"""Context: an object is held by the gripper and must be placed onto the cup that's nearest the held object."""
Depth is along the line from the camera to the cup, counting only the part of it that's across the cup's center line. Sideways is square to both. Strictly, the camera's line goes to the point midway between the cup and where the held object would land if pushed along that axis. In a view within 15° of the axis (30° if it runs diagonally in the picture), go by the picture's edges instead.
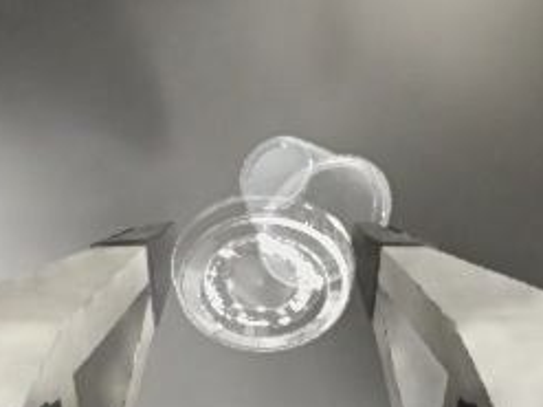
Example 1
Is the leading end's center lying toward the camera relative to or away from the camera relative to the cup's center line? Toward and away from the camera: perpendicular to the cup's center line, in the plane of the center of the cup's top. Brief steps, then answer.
Leading end at [264, 270], cup at [329, 226]
Gap along the axis ≈ 11.9 mm
Pushed straight on, it lands at [246, 247]
Its miss has a component of 38.6 px toward the camera
Scale that way ≈ 2.65 px/mm
Offset = 38.6 / 2.65 = 14.6 mm
Final answer: Toward
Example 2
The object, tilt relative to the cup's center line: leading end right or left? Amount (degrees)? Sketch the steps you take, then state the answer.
Leading end at [264, 270]
10 mm back along its center line: [264, 296]
If it were straight, that would be at [281, 293]
The difference has a component of 14.4 px left
At about 4.11 px/mm, that's 14.4 / 4.11 = 3.5 mm
Its tail end leans asin(3.5 / 10) = 20° that way, so its leading end points right
Final answer: 20° right
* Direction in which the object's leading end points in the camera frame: [-0.05, -0.53, 0.85]
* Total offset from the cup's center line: 25.8 mm
